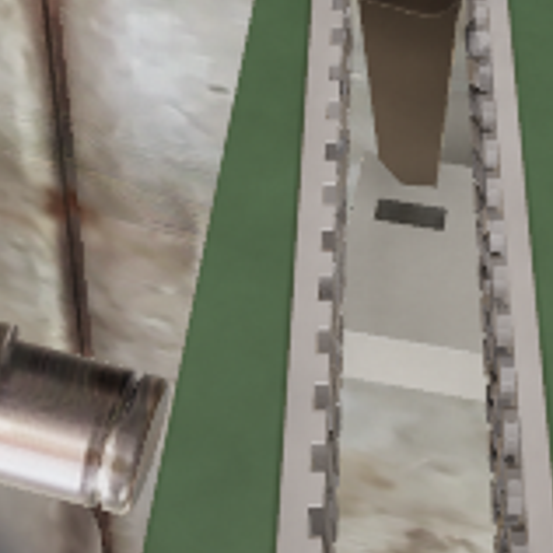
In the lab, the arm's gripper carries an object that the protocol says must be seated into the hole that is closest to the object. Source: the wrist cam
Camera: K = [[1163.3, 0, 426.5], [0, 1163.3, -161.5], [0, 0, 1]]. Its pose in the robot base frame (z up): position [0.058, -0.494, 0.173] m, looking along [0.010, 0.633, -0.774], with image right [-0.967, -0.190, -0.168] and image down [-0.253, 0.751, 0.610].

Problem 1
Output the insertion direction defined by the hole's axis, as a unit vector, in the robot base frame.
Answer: [-0.17, 0.96, -0.23]
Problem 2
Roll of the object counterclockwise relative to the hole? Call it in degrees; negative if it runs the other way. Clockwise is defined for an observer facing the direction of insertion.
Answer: -6
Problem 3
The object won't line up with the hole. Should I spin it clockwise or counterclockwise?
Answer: Spin it 6° counterclockwise.
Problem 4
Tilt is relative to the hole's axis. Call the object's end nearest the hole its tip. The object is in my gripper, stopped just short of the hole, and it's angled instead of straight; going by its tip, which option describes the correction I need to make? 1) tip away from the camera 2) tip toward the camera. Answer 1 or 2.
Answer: 2
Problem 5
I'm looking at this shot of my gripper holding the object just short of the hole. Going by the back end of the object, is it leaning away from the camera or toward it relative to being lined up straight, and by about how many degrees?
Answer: Toward the camera, 5°
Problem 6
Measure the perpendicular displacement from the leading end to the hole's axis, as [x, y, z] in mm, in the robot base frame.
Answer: [0.0, 0.1, 0.4]
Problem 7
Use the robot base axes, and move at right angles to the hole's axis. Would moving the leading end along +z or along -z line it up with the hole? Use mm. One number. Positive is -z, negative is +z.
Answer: -0.4
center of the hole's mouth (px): (410, 214)
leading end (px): (407, 181)
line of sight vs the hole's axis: 21 degrees
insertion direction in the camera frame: [0.03, 0.62, 0.78]
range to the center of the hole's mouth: 22.2 cm
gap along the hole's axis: 14.2 mm
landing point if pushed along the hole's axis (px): (410, 212)
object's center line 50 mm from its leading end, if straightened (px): (394, 40)
